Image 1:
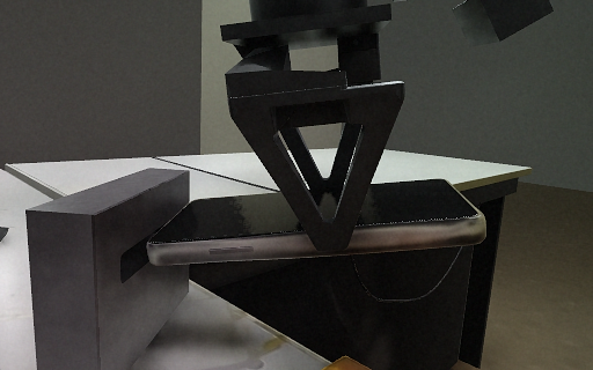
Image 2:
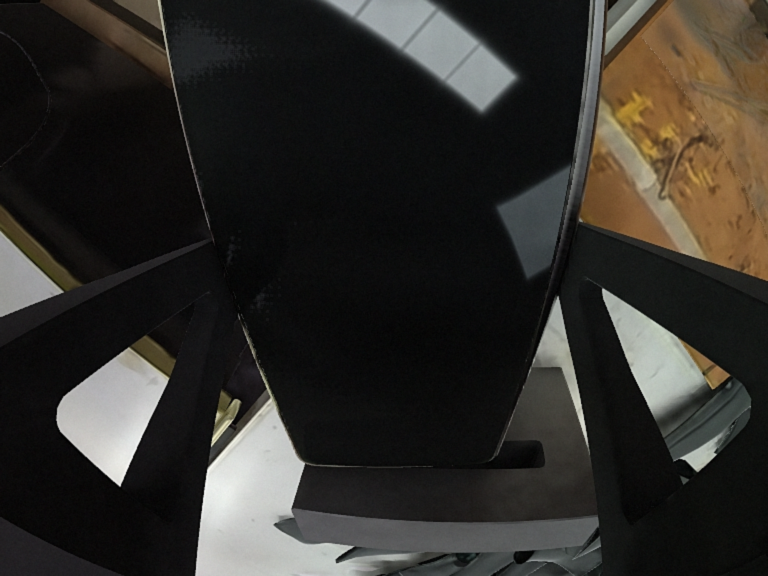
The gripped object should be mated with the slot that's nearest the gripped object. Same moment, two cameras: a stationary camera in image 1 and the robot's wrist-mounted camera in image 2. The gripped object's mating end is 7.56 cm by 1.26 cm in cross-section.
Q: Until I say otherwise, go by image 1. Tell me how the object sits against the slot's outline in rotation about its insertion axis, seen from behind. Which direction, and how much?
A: Counterclockwise, 5.0 degrees

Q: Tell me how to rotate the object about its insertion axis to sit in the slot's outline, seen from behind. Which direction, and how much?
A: Clockwise, 5.0 degrees

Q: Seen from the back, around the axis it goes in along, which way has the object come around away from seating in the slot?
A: Counterclockwise

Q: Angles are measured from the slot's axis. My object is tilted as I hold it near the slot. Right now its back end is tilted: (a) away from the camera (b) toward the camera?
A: b

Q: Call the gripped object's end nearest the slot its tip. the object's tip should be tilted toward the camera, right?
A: yes

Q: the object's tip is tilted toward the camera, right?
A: no

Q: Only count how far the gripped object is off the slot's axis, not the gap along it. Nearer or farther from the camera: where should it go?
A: nearer

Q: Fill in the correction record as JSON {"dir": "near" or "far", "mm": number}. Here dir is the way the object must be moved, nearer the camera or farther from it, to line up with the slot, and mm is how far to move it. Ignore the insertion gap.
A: {"dir": "near", "mm": 17.5}

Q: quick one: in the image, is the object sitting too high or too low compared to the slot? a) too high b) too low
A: a

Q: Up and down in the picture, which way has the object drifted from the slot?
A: Up

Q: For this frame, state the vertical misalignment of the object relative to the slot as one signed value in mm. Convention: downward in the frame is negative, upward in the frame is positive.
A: +8.4 mm

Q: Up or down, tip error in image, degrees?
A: Down 8.3°

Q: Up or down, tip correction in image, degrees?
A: Up 8.3°
